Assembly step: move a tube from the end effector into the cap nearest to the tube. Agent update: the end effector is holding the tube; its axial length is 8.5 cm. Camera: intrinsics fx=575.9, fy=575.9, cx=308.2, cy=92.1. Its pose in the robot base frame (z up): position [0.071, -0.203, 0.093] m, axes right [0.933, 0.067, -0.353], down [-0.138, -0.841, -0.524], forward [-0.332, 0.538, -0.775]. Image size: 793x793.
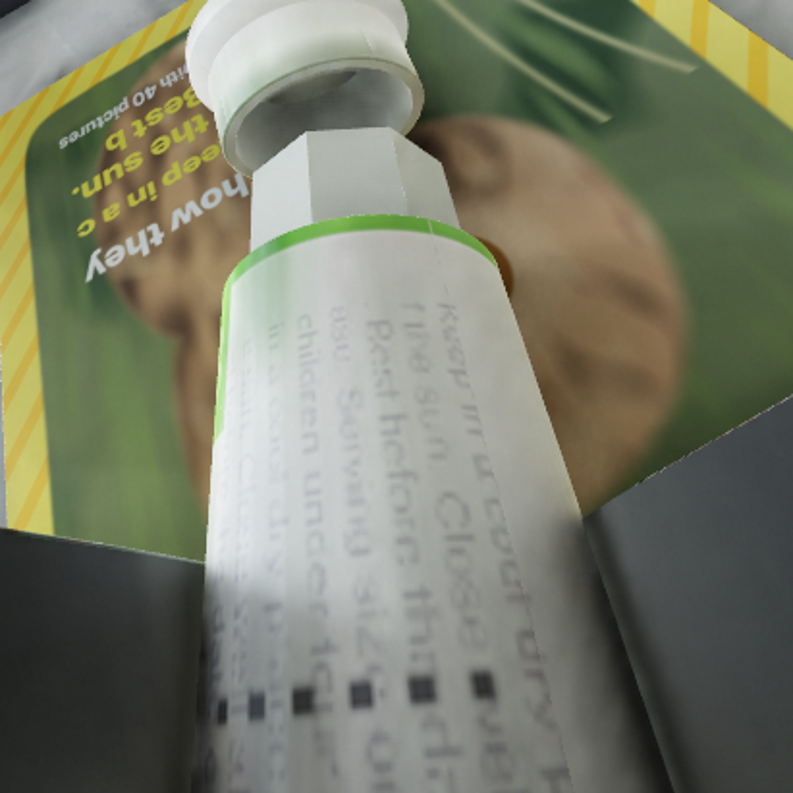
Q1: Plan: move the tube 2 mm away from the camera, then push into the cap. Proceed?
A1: Not yet. Tilt the tube's tail end 9.0° right and 13.4° away from the camera, pivoting on its leading end. Then make that move, and guide it straight in.
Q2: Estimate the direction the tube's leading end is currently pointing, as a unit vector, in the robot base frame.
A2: [-0.21, 0.95, -0.22]
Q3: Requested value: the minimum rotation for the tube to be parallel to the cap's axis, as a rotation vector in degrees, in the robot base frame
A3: [14, 5, 7]
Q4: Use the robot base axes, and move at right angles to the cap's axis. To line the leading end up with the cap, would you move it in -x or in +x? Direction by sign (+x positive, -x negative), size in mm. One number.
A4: 0
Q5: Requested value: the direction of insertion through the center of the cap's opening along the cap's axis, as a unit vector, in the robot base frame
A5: [-0.33, 0.94, 0.03]
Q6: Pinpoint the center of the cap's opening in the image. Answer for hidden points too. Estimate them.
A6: (325, 129)
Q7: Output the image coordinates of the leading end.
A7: (346, 192)
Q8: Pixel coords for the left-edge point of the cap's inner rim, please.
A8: (238, 158)
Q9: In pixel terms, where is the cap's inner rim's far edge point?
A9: (339, 170)
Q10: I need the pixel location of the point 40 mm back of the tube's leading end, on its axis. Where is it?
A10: (403, 638)
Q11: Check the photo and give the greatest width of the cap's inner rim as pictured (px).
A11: 183 px
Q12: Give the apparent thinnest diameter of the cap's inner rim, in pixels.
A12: 98 px
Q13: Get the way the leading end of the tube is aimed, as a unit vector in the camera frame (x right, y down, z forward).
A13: [-0.05, -0.66, 0.75]
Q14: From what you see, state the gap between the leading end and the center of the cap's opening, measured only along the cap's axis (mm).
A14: 11 mm
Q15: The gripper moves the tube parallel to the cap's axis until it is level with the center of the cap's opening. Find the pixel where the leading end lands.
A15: (322, 119)
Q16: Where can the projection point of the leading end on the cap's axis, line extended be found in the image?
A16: (350, 200)
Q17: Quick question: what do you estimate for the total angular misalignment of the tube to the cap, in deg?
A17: 16.1°
